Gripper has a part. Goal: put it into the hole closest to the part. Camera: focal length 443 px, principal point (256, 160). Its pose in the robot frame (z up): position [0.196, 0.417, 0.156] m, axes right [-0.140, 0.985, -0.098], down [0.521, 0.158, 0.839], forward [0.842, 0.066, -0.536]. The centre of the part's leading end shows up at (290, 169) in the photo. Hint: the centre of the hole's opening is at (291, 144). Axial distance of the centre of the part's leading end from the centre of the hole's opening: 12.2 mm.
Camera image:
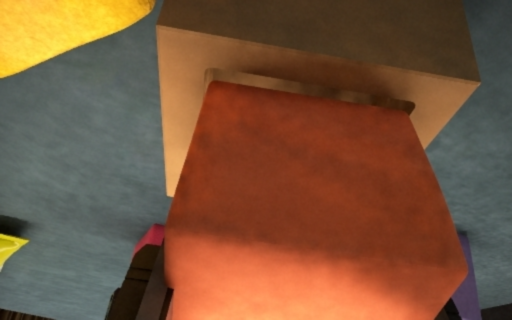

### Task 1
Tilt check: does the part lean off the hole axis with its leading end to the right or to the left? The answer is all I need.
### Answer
Left

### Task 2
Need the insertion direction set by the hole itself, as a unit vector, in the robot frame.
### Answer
[0.00, 0.00, -1.00]

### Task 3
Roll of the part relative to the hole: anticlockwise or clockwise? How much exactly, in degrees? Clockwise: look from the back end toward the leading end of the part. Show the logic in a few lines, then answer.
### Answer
Across its leading end, its midline runs from (202, 156) to (376, 183)
Matched to the hole, that would run from (202, 155) to (375, 184)
So it's rolled about 1° anticlockwise
Final answer: 1° anticlockwise

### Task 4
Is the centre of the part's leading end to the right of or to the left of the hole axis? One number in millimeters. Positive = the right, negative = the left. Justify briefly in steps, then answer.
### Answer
Leading end at (290, 169), hole at (291, 144)
Gap along the axis ≈ 12.2 mm
Pushed straight in, it lands at (292, 144)
Its miss has a component of 1.1 px to the right
Scale that way ≈ 2.46 px/mm
Offset = 1.1 / 2.46 = 0.4 mm
Final answer: 0.4

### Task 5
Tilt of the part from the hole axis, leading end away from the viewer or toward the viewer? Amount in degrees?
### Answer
19° away

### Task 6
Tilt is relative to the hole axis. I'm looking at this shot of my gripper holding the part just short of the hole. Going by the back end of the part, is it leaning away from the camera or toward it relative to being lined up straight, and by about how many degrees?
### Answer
Toward the camera, 19°

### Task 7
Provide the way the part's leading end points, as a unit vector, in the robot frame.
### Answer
[0.33, 0.01, -0.94]

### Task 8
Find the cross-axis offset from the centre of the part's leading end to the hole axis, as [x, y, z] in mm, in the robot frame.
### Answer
[0.2, -0.4, 0.0]

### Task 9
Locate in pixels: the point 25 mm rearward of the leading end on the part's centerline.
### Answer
(290, 215)

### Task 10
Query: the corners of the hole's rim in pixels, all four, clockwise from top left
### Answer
(204, 65), (418, 102), (350, 198), (198, 174)

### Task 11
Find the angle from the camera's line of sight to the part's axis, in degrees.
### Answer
39

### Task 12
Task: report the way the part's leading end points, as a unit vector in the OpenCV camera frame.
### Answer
[0.06, -0.62, 0.78]

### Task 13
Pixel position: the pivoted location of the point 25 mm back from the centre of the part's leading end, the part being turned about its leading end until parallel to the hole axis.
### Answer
(286, 228)

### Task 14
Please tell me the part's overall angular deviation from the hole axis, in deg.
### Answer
19
